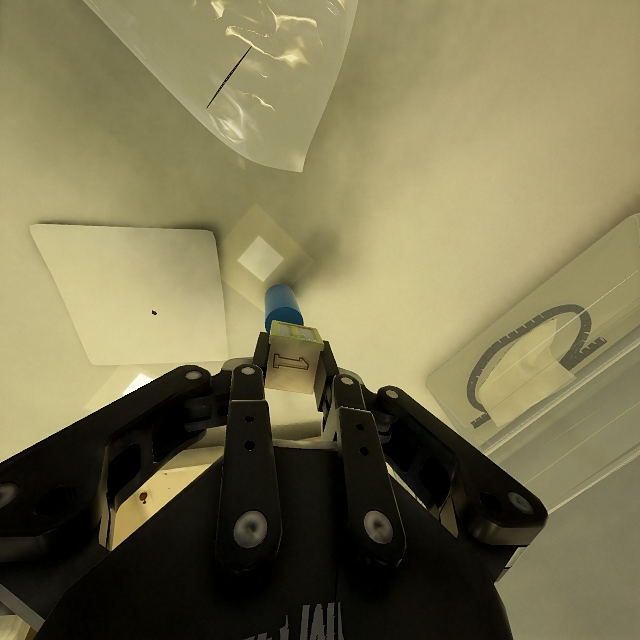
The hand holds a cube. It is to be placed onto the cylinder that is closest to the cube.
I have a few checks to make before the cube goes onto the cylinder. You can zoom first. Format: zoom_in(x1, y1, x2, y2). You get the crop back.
zoom_in(220, 270, 360, 410)
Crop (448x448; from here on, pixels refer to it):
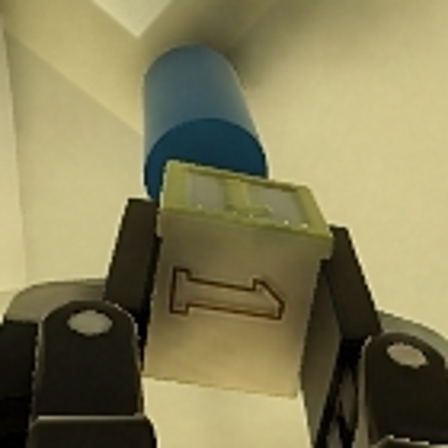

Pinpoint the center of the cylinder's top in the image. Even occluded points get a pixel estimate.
(207, 176)

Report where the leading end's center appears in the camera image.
(226, 243)

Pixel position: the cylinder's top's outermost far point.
(217, 229)

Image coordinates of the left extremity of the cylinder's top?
(144, 188)

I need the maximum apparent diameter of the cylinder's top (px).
125

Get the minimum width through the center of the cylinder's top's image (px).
110

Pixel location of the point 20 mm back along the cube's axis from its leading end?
(230, 281)

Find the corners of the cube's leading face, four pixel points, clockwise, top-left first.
(167, 158), (312, 184), (281, 323), (140, 303)

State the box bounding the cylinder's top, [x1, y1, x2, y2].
[144, 119, 267, 230]

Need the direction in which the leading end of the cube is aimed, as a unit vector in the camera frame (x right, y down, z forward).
[-0.15, -0.24, 0.96]

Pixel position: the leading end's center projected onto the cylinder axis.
(217, 236)

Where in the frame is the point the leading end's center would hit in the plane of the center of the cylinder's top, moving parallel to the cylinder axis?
(214, 183)

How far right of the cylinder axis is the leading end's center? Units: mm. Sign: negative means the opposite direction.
1.4

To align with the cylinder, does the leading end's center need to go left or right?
left

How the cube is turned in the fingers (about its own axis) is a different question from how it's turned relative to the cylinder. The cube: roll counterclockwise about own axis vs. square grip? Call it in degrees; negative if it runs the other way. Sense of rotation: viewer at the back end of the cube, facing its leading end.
-1.9

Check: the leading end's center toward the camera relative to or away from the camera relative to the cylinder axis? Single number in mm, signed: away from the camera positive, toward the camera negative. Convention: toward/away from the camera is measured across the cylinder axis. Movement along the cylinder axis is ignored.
2.2

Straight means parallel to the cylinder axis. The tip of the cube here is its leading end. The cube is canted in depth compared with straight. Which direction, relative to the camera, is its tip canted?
Away from the camera
